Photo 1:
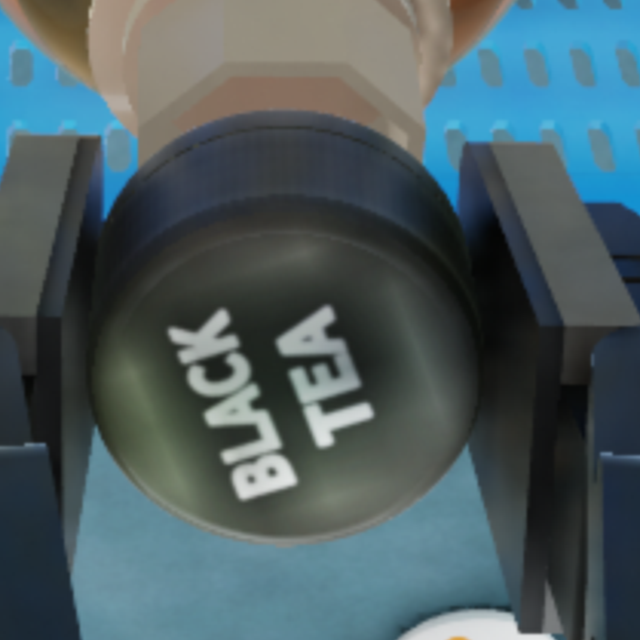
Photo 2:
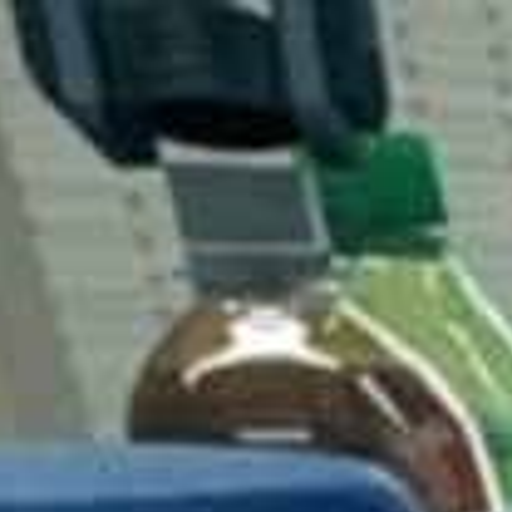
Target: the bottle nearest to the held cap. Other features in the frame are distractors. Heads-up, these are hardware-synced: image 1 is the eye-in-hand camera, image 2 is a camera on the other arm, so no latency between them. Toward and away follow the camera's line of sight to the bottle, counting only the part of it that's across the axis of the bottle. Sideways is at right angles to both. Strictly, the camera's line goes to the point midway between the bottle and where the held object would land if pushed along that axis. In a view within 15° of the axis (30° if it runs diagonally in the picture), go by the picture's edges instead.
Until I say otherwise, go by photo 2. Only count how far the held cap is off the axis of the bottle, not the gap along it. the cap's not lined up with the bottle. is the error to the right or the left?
to the left
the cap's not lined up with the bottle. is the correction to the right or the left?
to the right
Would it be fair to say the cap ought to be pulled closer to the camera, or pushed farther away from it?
pushed
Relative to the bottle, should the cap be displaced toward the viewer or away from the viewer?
Away from the viewer
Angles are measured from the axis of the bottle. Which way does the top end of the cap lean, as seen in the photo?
Right
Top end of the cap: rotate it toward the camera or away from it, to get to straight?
Toward
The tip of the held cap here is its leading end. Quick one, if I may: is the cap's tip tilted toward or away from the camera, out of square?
Toward
